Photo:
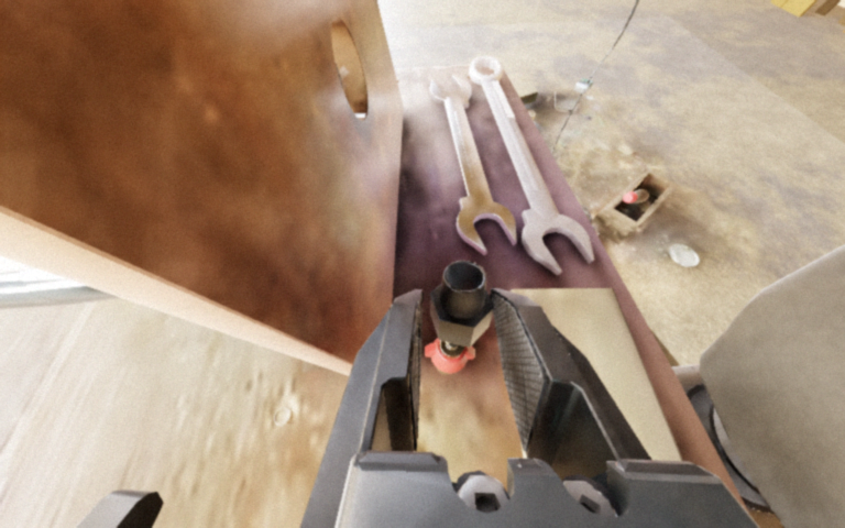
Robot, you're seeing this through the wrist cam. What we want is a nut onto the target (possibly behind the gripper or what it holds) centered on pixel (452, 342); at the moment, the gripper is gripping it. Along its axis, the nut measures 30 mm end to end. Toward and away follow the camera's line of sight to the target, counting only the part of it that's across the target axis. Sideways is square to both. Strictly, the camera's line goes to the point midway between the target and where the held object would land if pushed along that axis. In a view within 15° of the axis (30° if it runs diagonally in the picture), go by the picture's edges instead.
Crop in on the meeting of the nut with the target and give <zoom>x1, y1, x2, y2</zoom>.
<zoom>390, 250, 510, 370</zoom>
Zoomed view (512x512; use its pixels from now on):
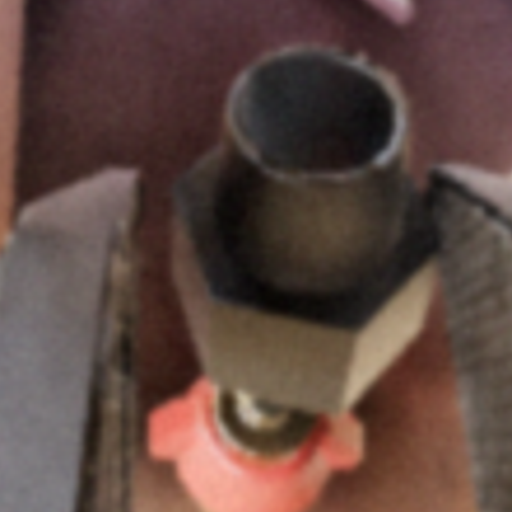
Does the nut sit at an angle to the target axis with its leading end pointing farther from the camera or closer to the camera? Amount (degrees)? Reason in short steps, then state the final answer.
If it were straight, the nut would be seen about 19° from end-on
It's seen about 31° from end-on
Its upper end leans 31 - 19 = 12° farther from the camera, so its leading end points closer to the camera
So: closer, 12°
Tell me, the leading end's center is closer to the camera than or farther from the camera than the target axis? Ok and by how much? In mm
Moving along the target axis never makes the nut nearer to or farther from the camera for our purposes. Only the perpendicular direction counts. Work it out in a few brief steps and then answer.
Leading end at [293, 304], target at [267, 394]
Gap along the axis ≈ 3.8 mm
Pushed straight on, it lands at [289, 316]
Its miss has a component of 81.5 px farther from the camera
Scale that way ≈ 9.71 px/mm
Offset = 81.5 / 9.71 = 8.4 mm
So: farther, 8.4 mm
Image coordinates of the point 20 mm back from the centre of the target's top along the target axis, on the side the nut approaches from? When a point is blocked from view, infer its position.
[287, 334]
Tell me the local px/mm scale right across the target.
10.3
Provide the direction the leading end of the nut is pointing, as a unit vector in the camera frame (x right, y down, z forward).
[0.03, 0.67, 0.74]
